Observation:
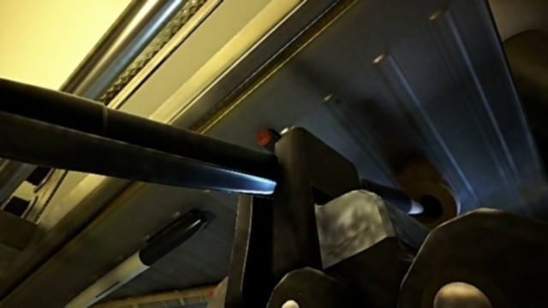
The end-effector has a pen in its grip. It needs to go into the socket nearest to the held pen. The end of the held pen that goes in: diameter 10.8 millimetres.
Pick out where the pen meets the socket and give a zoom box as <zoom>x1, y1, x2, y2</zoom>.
<zoom>370, 160, 470, 260</zoom>
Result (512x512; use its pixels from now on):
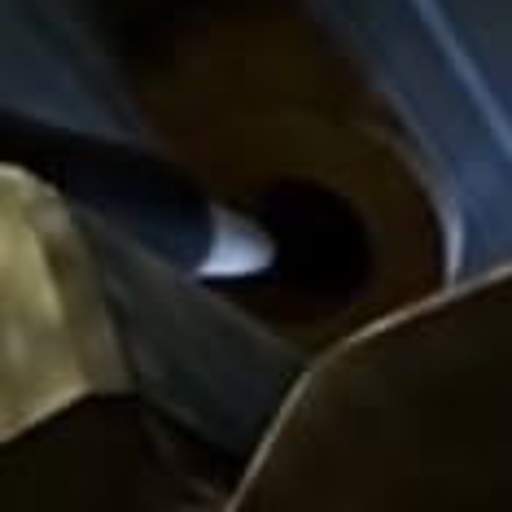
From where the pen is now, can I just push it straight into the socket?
No. Tilt the pen's rear end 14 deg right and 8 deg down in the image, pivoting on its leading end. Shift the pen 2 mm right. Then push it straight in.
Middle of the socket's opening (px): (287, 249)
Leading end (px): (256, 250)
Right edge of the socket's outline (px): (370, 252)
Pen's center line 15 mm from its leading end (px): (172, 231)
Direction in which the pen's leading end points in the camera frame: [0.71, 0.20, 0.67]
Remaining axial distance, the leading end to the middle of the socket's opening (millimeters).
Unclear from nearly end-on: probably 1 to 16 mm. A look from the side would settle it.
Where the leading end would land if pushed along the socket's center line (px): (263, 246)
